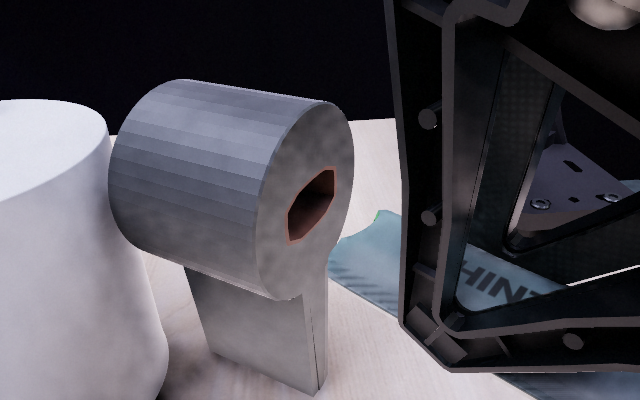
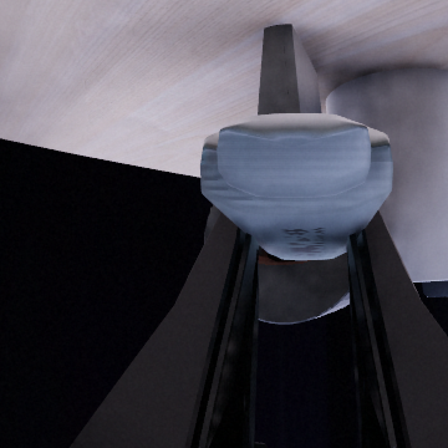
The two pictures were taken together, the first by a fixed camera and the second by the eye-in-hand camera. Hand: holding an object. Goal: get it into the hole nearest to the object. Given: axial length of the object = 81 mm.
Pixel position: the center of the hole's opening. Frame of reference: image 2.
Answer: (281, 239)

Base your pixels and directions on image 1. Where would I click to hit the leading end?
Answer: (359, 244)

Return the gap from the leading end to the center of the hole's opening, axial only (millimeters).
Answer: 20

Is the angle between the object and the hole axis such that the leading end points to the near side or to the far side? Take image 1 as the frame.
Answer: far side

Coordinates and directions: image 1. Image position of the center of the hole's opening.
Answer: (312, 203)

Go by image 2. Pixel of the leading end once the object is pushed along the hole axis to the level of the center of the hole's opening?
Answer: (321, 242)

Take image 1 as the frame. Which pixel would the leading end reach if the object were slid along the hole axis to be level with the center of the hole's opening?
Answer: (287, 223)

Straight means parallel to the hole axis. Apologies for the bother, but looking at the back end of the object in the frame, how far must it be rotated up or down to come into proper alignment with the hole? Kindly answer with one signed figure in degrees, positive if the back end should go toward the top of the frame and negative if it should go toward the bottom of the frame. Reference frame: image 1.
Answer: +9°

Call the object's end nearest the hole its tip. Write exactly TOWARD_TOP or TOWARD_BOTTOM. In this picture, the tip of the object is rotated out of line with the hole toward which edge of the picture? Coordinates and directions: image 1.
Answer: TOWARD_TOP

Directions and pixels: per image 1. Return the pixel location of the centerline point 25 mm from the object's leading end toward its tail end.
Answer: (455, 291)

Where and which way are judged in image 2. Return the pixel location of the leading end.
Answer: (307, 237)

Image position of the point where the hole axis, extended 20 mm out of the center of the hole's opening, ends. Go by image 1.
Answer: (380, 221)

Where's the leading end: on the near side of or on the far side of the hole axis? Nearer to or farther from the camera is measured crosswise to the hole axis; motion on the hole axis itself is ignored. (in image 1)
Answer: near side

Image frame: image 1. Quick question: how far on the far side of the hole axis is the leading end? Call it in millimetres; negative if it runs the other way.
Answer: -12

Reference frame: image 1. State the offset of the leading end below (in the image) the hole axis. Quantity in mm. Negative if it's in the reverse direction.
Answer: 7

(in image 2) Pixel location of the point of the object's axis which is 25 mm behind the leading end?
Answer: (305, 223)
